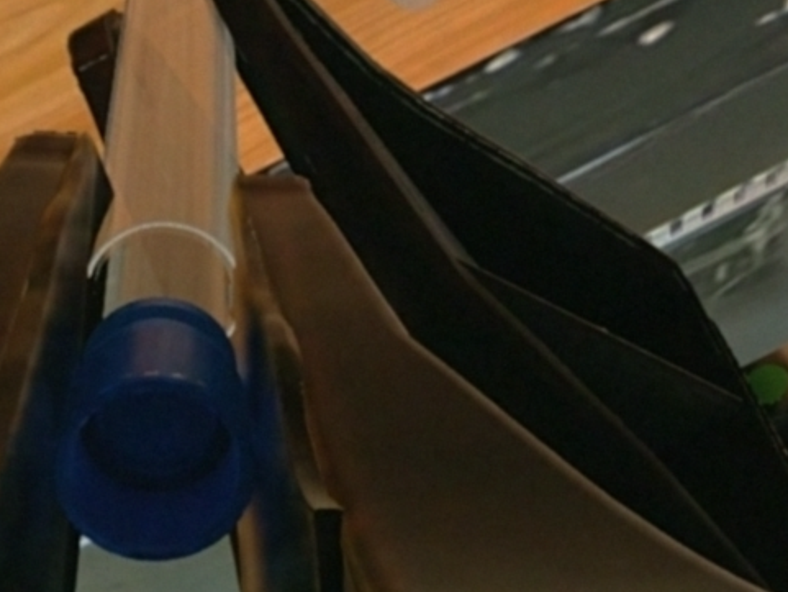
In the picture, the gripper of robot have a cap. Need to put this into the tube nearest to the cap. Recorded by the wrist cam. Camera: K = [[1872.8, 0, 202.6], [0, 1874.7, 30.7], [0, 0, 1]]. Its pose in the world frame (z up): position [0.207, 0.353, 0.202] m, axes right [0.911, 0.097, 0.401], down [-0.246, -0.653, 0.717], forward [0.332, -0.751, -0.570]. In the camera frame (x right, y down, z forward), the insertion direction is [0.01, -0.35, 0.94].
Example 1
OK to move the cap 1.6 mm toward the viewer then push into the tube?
No. Tilt the cap's tail end 6° away from the viewer, pivoting on its leading end. Then make that move, and push it straight in.

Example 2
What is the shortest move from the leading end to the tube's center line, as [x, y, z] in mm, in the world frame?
[0.3, 1.4, -0.7]

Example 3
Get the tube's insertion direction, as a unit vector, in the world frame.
[0.40, -0.48, -0.78]
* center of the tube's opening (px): (163, 295)
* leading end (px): (160, 360)
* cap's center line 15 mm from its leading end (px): (154, 458)
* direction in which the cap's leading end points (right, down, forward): [0.00, -0.25, 0.97]
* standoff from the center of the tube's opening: 6.7 mm
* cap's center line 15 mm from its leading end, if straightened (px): (153, 480)
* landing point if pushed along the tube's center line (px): (162, 314)
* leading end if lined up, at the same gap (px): (161, 340)
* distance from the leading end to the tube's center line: 1.6 mm
